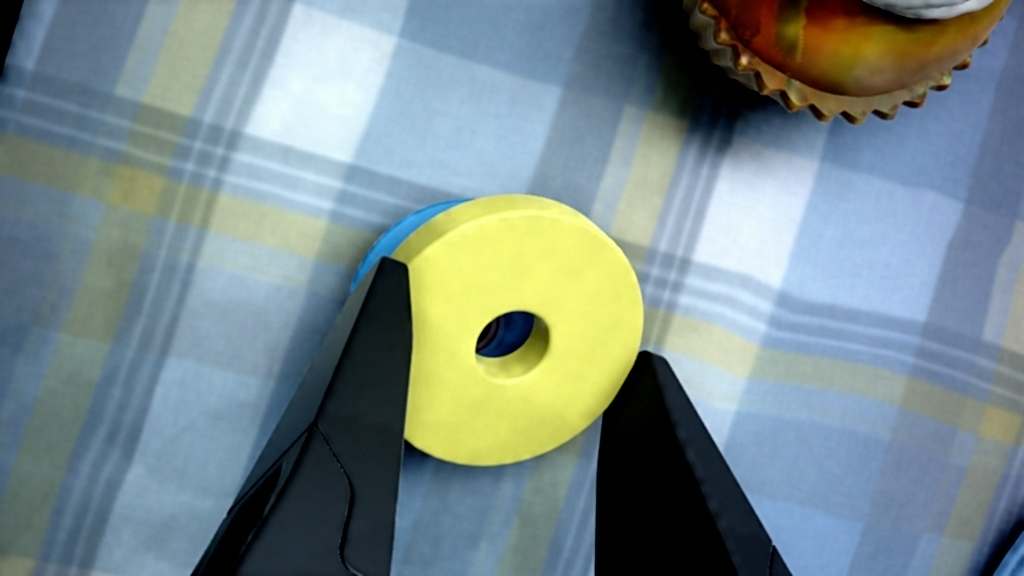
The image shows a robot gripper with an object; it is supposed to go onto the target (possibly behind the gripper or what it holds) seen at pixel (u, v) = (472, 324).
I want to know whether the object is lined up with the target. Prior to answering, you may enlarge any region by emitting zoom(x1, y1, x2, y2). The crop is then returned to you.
zoom(230, 0, 790, 560)
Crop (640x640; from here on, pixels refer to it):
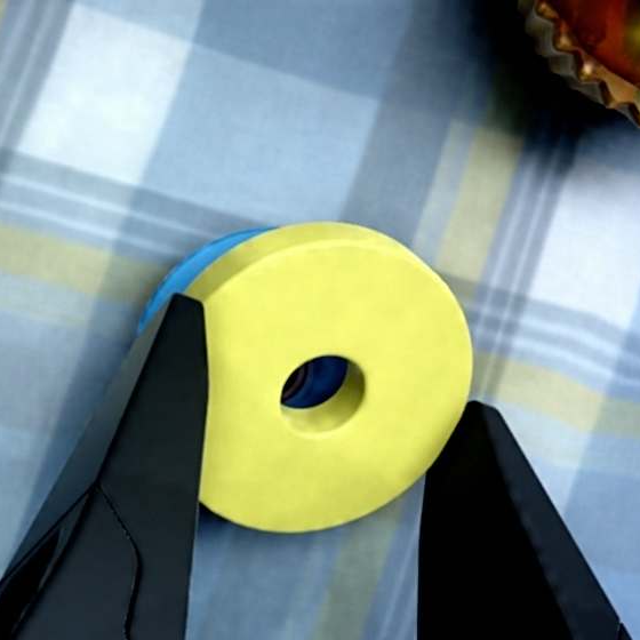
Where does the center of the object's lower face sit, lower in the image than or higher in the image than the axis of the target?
higher
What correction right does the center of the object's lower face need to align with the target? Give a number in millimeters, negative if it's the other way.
-2.2
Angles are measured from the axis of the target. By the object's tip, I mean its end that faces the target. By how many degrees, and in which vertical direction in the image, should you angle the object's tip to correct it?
23° down
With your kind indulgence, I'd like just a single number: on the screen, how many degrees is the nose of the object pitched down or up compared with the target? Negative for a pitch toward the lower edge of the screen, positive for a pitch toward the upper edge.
+23°
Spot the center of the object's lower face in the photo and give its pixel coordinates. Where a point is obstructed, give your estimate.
(306, 370)
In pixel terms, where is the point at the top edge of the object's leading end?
(327, 220)
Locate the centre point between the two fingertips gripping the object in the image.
(313, 367)
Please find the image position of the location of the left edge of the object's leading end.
(148, 384)
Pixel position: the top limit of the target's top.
(276, 225)
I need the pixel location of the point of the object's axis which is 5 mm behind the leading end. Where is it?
(317, 386)
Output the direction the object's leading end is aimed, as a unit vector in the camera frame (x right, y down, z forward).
[-0.31, -0.41, 0.86]
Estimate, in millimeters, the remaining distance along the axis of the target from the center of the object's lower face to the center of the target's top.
Can't tell exactly from nearly end-on: roughly 5 to 22 mm. A look from the side would settle it.
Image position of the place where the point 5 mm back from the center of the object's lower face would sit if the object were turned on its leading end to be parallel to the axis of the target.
(311, 372)
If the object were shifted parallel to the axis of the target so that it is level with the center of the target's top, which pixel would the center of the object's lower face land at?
(291, 363)
